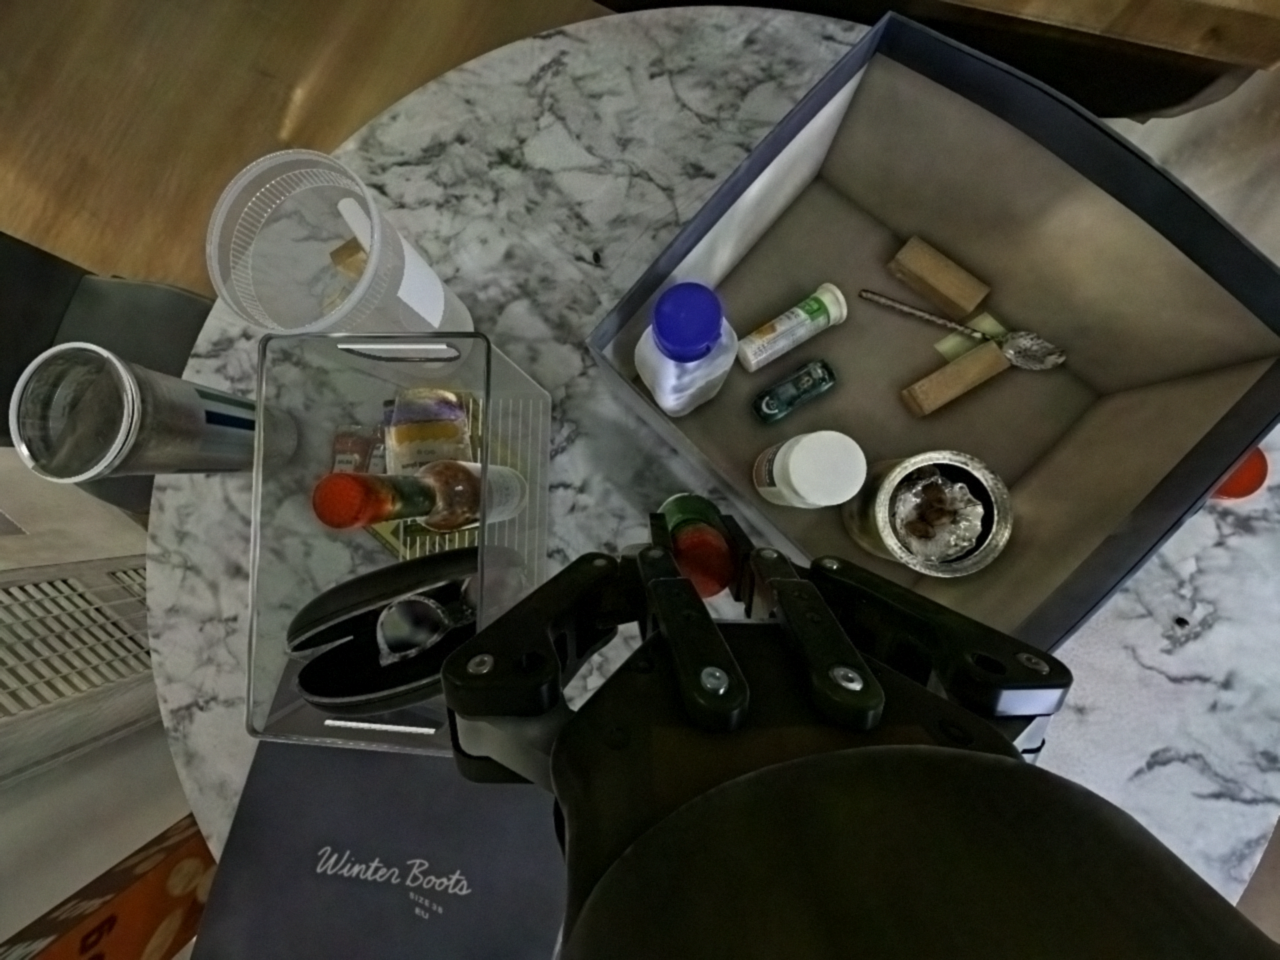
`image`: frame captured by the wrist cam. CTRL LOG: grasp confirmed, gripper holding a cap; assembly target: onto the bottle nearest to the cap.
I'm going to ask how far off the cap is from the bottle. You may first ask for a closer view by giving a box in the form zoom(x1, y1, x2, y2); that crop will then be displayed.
zoom(630, 510, 740, 620)
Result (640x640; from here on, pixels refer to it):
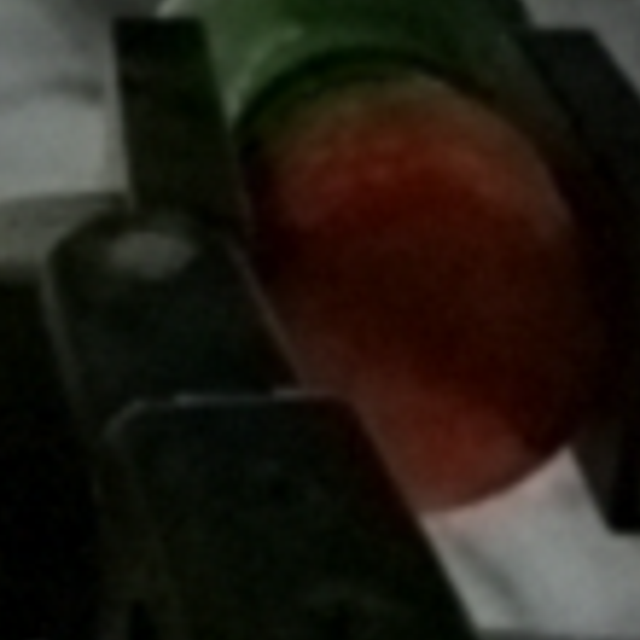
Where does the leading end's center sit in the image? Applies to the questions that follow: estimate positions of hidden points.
[379, 243]
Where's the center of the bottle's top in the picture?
[378, 226]
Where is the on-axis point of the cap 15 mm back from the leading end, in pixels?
[422, 355]
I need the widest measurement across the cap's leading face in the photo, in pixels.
359 px
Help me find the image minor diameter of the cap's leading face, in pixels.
316 px
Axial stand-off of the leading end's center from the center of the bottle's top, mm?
Can't tell exactly when looking along the axis: roughly 0 to 10 mm. A side view would help.
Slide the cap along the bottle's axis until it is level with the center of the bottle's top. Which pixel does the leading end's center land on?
[374, 227]
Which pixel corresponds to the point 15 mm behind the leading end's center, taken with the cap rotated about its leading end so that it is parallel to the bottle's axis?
[391, 279]
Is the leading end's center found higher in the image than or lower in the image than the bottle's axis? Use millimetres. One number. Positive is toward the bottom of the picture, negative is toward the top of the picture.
0
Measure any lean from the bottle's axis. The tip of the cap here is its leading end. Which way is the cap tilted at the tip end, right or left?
Left
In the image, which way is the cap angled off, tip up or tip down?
Tip up
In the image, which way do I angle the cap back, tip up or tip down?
Tip down
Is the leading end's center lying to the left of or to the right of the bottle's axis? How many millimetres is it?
0 mm
